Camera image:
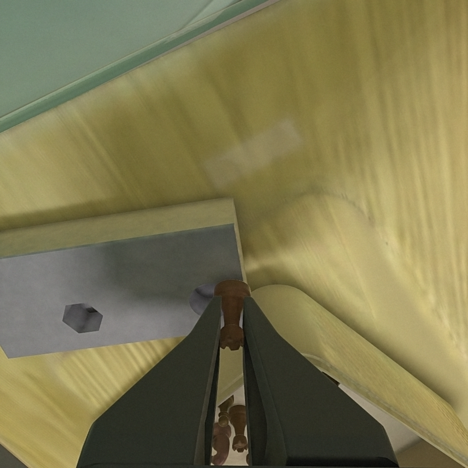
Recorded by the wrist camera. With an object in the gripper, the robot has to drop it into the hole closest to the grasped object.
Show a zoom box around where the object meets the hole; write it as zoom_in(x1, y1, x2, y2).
zoom_in(130, 200, 310, 380)
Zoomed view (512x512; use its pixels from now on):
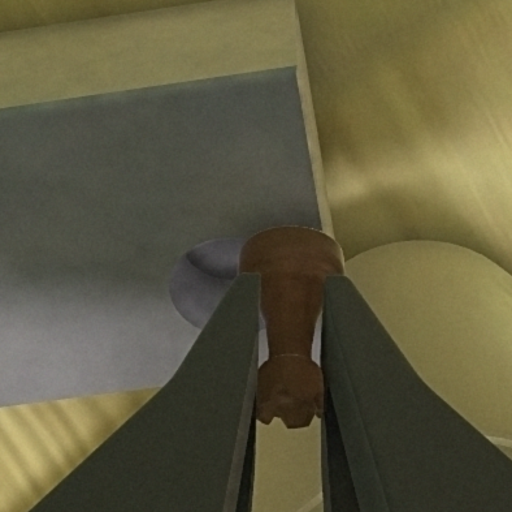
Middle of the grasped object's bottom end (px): [291, 255]
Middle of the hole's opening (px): [230, 288]
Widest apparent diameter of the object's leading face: 105 px
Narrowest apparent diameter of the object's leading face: 61 px
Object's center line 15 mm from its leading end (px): [290, 347]
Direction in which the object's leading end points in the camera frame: [0.00, -0.72, 0.69]

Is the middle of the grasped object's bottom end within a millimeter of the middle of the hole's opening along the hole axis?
No
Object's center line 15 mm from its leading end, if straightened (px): [292, 323]
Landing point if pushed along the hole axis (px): [290, 224]

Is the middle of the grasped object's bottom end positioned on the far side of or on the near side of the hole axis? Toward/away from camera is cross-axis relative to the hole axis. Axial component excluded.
Near side

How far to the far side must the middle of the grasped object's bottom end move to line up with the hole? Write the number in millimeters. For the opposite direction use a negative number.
12.4

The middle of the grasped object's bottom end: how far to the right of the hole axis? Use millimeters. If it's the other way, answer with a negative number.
9.1

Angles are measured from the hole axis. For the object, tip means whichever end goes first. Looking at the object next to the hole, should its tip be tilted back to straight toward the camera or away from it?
Its tip should be tilted back away from the camera.
